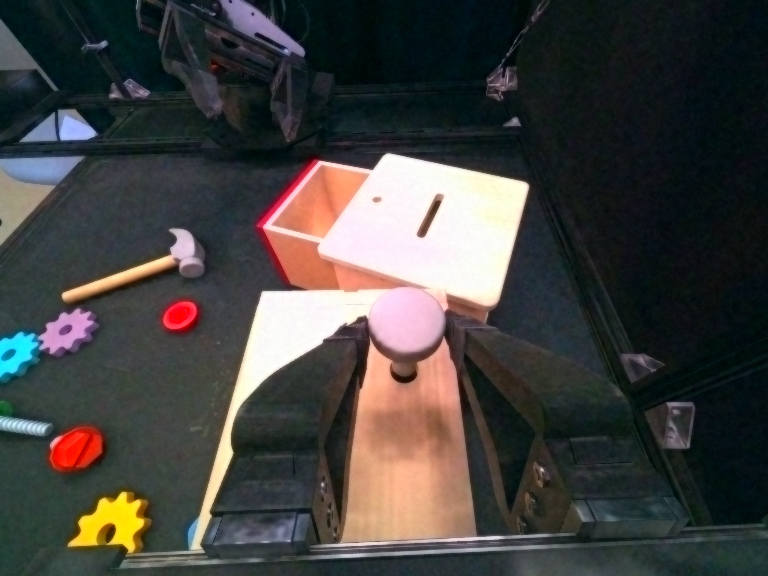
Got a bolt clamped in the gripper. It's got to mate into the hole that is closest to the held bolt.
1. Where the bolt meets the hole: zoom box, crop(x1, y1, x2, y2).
crop(340, 300, 440, 400)
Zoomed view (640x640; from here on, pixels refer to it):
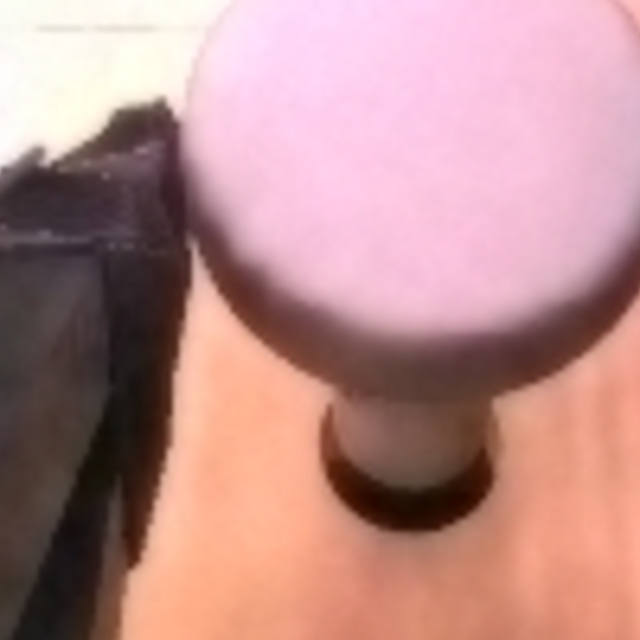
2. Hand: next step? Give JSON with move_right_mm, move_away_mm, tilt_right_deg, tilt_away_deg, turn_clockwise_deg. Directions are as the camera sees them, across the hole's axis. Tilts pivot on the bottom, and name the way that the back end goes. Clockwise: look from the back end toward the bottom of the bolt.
{"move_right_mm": 0.2, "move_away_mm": -1.7, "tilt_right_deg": -1, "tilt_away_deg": 1, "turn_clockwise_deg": 0}
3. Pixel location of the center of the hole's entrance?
(410, 443)
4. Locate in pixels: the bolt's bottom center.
(409, 415)
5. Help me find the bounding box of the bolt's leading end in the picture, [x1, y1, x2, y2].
[333, 343, 487, 490]
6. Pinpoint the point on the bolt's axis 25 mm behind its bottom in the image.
(417, 299)
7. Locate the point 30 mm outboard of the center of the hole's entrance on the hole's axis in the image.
(415, 301)
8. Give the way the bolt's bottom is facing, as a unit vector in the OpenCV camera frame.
[0.03, 0.56, 0.82]
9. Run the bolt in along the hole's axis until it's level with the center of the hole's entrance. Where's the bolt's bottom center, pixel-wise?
(409, 425)
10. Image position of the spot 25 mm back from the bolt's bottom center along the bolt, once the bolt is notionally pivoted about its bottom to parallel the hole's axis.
(413, 295)
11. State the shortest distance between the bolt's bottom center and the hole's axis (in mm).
1.7
